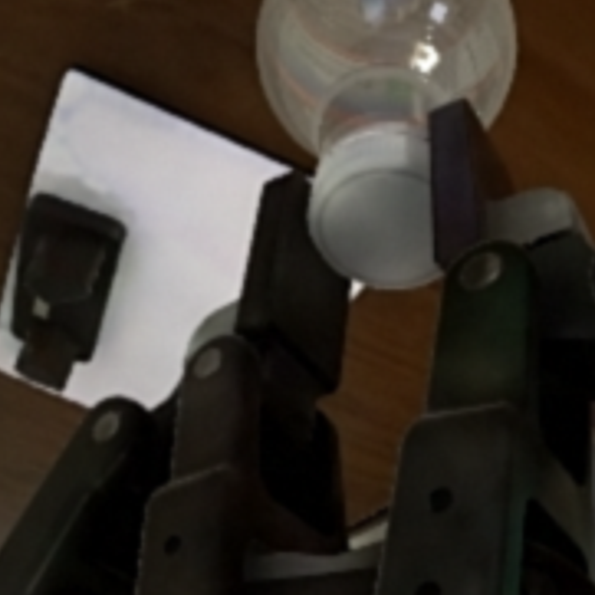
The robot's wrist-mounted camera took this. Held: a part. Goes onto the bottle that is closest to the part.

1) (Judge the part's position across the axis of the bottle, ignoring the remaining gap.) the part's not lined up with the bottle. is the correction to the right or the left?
to the left

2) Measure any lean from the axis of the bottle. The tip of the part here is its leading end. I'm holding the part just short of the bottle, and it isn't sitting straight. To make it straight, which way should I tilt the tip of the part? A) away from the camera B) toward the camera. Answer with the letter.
B

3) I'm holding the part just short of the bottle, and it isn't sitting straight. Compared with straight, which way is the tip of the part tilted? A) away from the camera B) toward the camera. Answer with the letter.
A

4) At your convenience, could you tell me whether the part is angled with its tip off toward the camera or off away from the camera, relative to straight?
Away

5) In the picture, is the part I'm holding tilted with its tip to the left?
No
